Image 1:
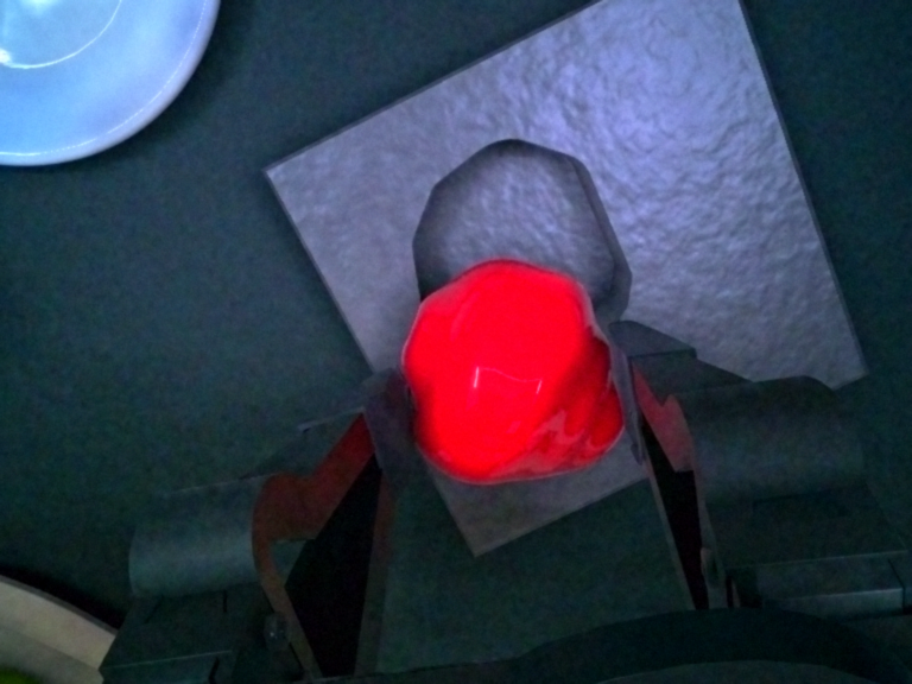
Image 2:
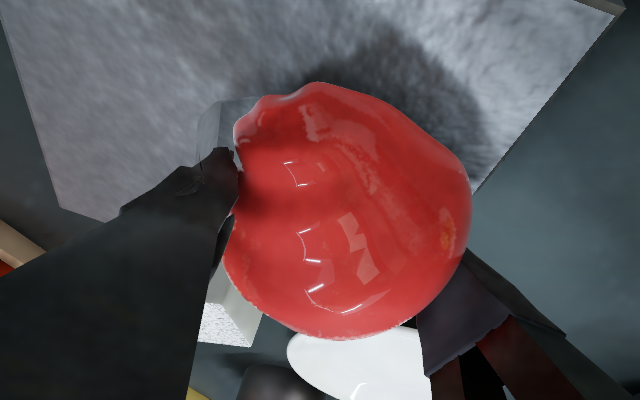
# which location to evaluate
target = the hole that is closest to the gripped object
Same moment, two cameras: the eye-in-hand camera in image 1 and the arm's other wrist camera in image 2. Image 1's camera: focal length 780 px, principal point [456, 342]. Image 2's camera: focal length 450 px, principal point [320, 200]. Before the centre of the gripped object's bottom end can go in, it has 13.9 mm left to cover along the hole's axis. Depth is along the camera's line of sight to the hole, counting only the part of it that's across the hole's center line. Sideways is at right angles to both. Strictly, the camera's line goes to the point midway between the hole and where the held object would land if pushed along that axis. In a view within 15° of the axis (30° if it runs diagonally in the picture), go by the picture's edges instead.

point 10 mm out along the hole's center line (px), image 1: [529, 269]
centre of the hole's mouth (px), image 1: [522, 261]

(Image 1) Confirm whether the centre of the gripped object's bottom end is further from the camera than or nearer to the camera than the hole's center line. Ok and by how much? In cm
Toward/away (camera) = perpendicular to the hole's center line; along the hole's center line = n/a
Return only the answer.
1.8 cm further

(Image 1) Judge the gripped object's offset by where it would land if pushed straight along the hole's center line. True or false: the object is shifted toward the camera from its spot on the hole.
False
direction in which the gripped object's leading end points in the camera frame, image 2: [-0.01, -0.70, 0.71]
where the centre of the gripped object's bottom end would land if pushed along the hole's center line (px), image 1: [507, 353]
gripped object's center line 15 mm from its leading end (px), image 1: [515, 405]
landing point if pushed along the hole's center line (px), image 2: [344, 155]
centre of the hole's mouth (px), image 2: [277, 189]

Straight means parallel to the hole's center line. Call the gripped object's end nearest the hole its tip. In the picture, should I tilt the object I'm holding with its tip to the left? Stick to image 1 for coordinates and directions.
Yes

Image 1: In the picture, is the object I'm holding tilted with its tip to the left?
No

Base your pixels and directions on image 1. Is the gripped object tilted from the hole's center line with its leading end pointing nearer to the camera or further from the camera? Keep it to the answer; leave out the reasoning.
nearer
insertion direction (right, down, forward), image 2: [0.22, -0.72, 0.66]
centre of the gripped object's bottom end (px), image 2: [332, 198]
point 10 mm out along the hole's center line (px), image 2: [266, 217]
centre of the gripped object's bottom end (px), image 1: [515, 371]

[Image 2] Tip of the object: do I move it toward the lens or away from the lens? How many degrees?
Toward the lens, 6.4°

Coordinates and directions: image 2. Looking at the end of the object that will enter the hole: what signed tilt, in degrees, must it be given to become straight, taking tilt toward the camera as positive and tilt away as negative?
6.4°
